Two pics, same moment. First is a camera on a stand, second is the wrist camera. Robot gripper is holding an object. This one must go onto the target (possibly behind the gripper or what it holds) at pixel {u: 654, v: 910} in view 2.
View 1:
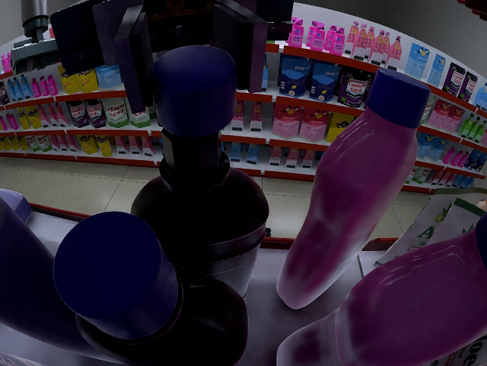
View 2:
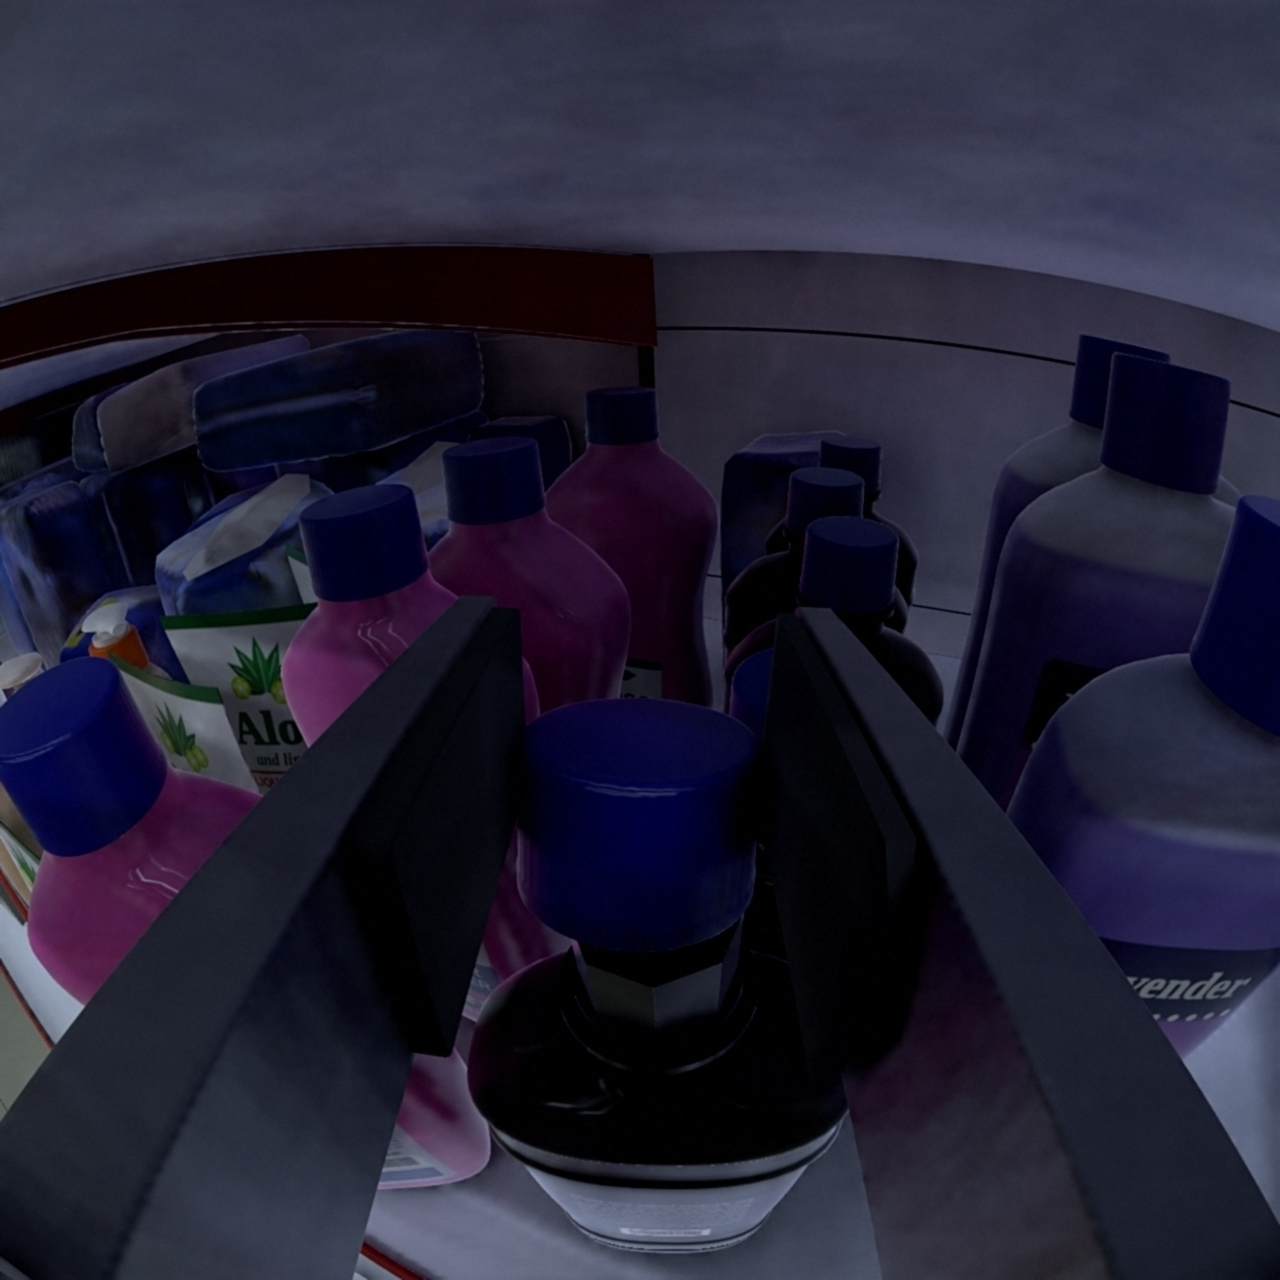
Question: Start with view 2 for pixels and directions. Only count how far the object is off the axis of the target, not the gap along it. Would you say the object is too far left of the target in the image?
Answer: Yes
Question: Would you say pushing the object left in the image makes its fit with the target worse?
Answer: Yes
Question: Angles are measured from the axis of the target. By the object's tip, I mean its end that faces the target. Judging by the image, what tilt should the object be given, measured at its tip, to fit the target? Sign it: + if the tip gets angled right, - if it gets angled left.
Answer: 5°
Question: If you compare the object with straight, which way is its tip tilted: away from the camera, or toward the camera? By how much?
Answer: Toward the camera, 16 degrees
